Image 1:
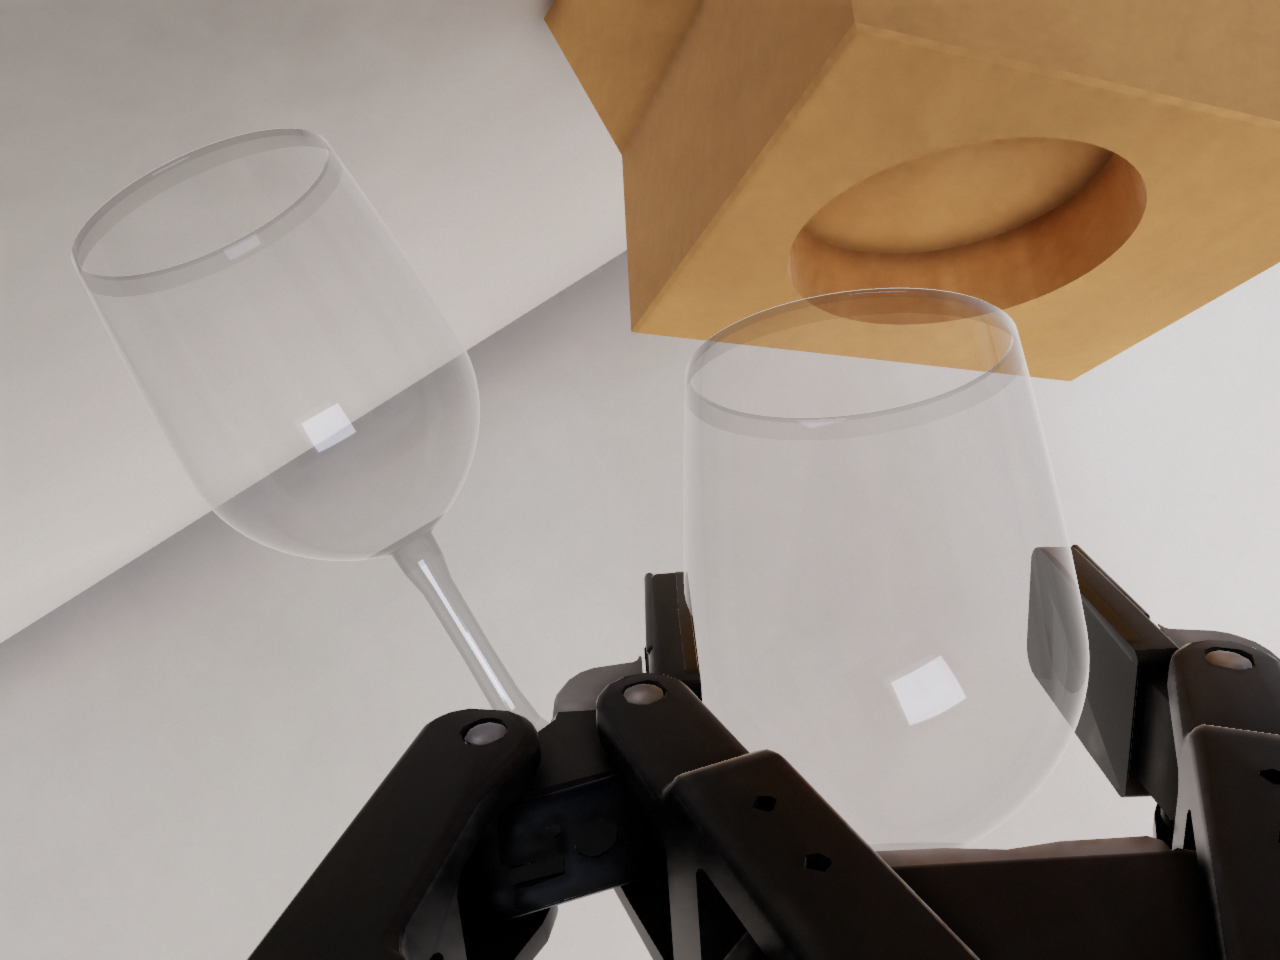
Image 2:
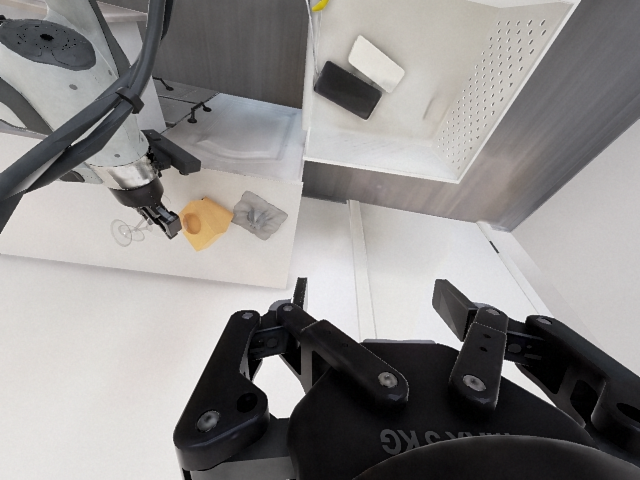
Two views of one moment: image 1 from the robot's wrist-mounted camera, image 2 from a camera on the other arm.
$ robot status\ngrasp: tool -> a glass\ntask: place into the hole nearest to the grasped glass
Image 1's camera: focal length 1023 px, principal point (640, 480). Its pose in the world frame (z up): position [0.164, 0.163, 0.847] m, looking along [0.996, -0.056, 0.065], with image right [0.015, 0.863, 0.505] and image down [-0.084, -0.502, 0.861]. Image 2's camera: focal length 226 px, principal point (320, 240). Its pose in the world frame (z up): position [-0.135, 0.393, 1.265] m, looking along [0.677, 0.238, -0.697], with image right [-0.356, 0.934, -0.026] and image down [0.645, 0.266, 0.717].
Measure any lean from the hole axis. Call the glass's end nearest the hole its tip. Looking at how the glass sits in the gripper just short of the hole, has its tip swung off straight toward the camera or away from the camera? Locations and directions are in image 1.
Its tip has swung 1.5° toward the camera.
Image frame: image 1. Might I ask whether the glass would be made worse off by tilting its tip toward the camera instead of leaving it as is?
Yes
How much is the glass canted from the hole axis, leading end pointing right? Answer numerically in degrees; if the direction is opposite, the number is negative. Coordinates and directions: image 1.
0.7
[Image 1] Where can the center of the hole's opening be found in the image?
(959, 245)
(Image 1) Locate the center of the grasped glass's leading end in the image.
(846, 361)
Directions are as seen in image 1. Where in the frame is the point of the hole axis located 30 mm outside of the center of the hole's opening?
(988, 417)
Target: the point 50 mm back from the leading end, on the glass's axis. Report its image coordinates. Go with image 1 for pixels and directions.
(882, 677)
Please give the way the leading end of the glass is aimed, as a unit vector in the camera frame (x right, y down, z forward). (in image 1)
[-0.05, -0.96, 0.29]
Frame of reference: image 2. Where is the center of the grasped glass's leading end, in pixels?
(179, 221)
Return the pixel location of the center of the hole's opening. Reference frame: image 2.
(191, 223)
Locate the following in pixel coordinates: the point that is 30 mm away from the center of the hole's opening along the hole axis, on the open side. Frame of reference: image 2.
(181, 225)
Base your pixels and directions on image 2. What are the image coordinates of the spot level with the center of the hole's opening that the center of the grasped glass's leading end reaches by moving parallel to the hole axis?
(185, 220)
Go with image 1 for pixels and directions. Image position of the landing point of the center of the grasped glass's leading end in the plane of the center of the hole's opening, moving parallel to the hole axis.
(834, 265)
